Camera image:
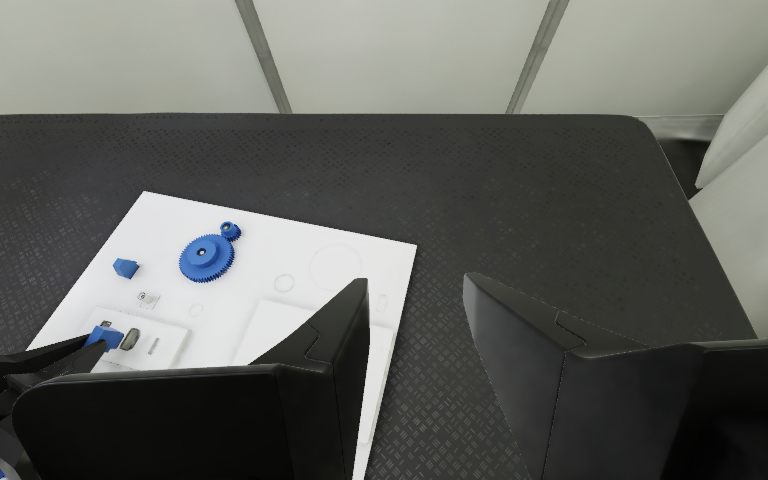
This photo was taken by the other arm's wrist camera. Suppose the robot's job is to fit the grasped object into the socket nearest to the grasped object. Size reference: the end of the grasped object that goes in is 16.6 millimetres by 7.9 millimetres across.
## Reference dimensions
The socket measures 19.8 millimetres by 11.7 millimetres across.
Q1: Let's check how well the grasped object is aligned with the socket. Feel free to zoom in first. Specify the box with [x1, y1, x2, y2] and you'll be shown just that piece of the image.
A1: [70, 290, 170, 390]
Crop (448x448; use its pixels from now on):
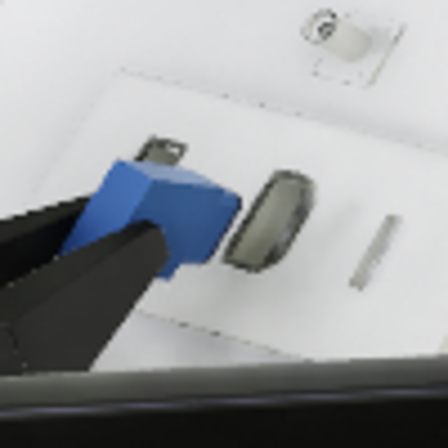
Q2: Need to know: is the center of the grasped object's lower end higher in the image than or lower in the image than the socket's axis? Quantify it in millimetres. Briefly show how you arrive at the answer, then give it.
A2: Leading end at [214, 227], socket at [273, 221]
Gap along the axis ≈ 15.9 mm
Pushed straight in, it lands at [260, 245]
Its miss has a component of 27.5 px toward the bottom of the picture
Scale that way ≈ 4.95 px/mm
Offset = 27.5 / 4.95 = 5.6 mm
Final answer: lower, 5.6 mm
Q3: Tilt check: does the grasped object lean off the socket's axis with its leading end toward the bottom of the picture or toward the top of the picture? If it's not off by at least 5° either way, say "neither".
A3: up
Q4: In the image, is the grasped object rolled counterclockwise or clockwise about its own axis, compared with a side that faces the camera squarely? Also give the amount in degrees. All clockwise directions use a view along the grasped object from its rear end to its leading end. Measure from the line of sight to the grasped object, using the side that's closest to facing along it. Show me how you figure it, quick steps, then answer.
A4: Across its leading end, its midline runs from [193, 263] to [235, 192]
Square to the camera, that would run from [201, 265] to [227, 189]
So it's rolled about 17° clockwise
Final answer: clockwise, 17°
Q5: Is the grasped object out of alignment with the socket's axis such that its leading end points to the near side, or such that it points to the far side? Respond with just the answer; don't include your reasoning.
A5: near side
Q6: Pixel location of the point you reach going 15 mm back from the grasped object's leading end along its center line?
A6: [153, 221]
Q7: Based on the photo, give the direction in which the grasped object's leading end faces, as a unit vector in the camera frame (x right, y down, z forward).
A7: [0.19, 0.35, 0.92]
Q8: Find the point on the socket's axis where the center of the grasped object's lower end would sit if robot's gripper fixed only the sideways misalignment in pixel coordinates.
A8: [228, 203]
